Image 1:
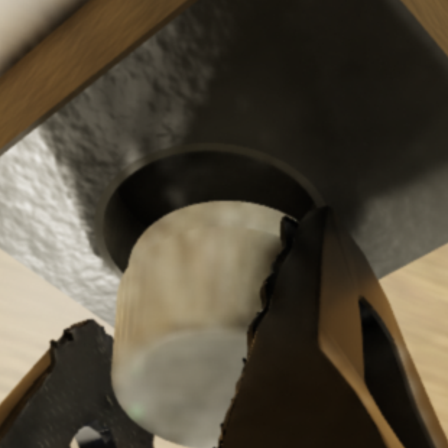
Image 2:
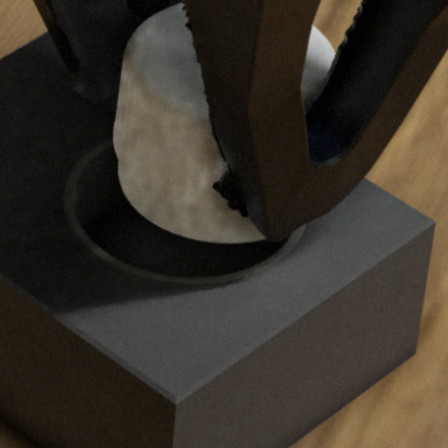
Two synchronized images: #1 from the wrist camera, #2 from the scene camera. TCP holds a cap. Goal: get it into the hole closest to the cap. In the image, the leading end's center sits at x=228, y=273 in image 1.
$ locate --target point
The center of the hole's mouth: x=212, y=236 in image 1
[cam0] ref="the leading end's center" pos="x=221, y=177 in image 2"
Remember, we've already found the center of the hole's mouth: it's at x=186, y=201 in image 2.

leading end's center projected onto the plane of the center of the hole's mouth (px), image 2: x=220, y=190
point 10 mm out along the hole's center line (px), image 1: x=209, y=288
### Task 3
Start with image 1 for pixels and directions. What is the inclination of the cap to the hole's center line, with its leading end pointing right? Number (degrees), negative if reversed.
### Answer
-0.6
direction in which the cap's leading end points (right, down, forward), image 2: [-0.03, 0.76, 0.64]
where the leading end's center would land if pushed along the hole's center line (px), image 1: x=229, y=261
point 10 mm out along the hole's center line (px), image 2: x=190, y=146
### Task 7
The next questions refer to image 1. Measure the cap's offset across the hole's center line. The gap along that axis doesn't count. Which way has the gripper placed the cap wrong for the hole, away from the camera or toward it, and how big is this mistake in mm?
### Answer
Away from the camera, 4.9 mm.
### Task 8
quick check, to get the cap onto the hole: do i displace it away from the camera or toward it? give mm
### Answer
toward the camera, 4.9 mm
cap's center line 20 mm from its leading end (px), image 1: x=224, y=386
